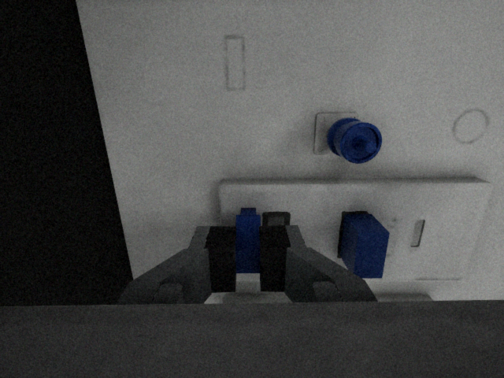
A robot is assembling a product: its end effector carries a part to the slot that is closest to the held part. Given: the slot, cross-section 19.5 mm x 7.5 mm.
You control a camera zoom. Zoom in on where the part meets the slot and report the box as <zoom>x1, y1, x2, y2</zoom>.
<zoom>180, 180, 300, 300</zoom>
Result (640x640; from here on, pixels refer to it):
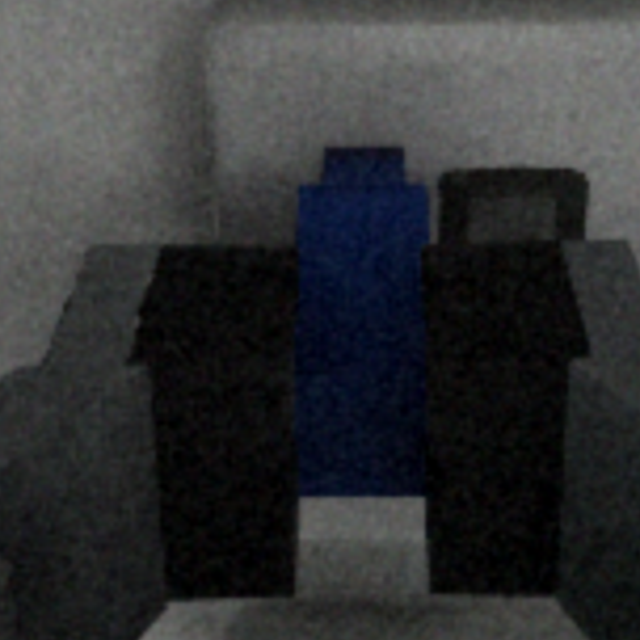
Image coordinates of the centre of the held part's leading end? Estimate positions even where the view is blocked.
(363, 245)
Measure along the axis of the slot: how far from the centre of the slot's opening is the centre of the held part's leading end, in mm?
0.5 mm
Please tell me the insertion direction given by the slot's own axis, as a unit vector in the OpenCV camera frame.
[0.01, -0.33, 0.94]
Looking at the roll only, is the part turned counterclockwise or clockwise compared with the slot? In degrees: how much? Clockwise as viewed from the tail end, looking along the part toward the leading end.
Clockwise, 1.2°
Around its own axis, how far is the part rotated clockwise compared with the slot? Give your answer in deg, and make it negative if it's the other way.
1.2
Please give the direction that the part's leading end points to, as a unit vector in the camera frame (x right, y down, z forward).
[-0.01, -0.35, 0.94]
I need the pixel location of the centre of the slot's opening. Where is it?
(510, 298)
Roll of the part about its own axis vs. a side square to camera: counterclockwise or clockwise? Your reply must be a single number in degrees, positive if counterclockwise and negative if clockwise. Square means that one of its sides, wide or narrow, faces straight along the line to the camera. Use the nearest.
0.6
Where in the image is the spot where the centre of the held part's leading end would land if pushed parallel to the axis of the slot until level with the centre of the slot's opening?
(363, 242)
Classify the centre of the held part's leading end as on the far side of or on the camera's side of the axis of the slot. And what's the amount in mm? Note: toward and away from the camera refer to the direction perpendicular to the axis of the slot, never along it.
Camera's side, 5.9 mm
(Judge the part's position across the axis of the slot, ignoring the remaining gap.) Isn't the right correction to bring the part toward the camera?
No
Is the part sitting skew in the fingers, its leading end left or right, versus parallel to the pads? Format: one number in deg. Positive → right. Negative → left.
0.4
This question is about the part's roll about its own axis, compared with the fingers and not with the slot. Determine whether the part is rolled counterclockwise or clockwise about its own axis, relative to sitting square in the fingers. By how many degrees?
Clockwise, 0.6°
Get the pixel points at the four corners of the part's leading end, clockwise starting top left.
(323, 145), (404, 146), (401, 339), (325, 339)
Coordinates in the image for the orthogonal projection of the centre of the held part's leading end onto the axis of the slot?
(511, 301)
